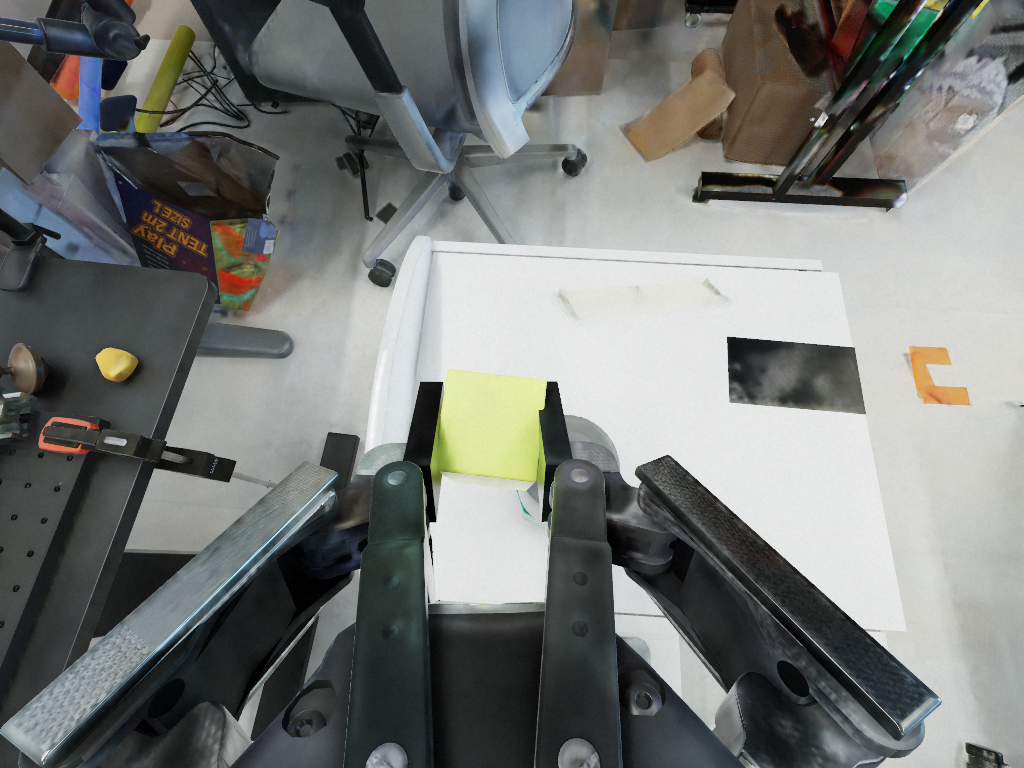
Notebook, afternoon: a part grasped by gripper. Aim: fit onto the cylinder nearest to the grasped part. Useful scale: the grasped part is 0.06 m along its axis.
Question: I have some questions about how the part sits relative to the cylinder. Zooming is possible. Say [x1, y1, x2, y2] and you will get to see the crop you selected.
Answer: [270, 260, 730, 720]
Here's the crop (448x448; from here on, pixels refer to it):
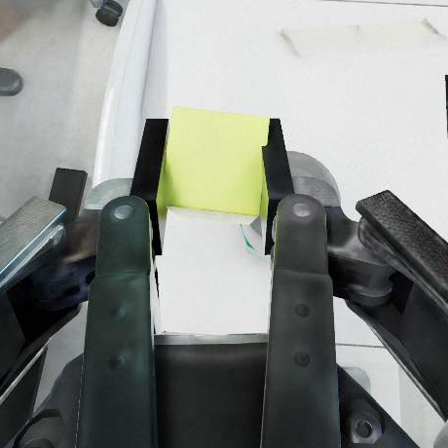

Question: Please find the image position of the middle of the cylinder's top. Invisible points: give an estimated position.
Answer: (290, 200)

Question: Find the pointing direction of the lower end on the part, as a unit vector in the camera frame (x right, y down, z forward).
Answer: [-0.01, 0.25, 0.97]

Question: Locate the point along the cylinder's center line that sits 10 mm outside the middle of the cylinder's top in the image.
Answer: (293, 195)

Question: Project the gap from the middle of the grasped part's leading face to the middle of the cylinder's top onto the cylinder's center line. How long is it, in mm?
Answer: Unclear from nearly end-on: about 0 to 19 mm. A side view would settle it.

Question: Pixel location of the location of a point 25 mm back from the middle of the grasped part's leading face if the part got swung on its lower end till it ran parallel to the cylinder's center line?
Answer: (216, 169)

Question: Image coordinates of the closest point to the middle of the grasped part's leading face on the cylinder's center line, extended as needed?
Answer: (294, 193)

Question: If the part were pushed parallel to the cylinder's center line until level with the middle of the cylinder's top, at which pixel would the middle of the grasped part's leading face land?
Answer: (220, 192)

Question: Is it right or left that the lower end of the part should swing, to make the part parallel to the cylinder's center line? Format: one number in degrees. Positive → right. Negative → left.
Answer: 1

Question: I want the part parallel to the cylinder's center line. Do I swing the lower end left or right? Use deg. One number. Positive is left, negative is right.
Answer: -1

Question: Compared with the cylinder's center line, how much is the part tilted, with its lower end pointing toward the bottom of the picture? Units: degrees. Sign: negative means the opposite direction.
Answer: -5

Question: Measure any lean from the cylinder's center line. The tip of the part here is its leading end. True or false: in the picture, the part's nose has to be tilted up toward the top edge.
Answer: False

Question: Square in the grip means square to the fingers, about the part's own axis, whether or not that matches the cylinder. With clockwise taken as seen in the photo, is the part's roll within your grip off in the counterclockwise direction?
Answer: No

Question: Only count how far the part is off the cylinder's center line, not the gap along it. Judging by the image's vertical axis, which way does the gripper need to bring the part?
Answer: Down
